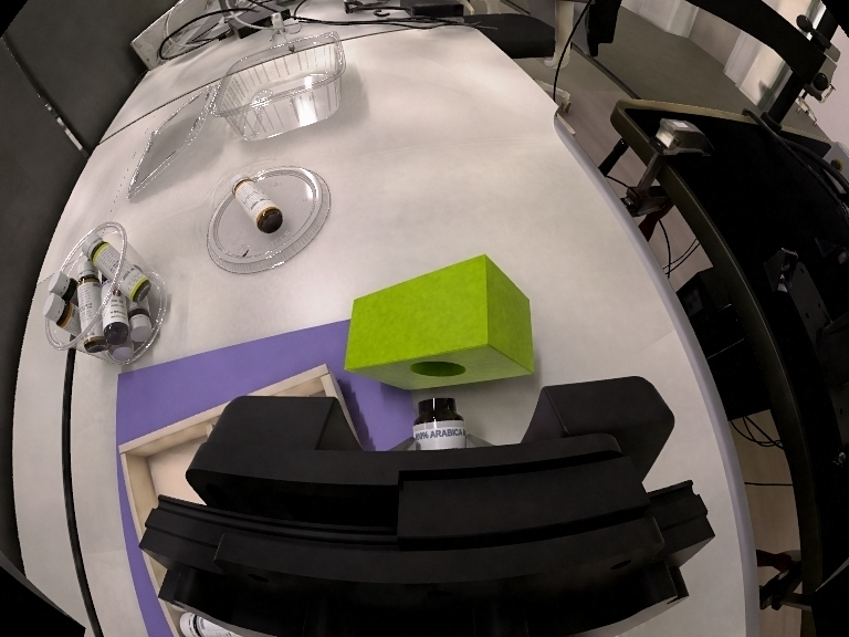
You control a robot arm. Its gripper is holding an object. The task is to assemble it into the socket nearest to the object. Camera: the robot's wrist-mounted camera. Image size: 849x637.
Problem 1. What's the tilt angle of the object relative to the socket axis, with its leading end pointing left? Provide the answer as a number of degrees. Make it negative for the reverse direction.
7.7

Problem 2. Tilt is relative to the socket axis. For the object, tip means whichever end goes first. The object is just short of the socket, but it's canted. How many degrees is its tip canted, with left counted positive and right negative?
+7.7°
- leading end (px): (436, 402)
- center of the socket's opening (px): (437, 369)
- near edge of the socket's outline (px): (438, 361)
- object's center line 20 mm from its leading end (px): (440, 444)
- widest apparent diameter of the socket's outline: 57 px
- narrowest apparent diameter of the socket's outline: 15 px
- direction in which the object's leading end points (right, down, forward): [-0.08, -0.90, 0.42]
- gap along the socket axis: 17 mm
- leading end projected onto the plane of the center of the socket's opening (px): (438, 368)
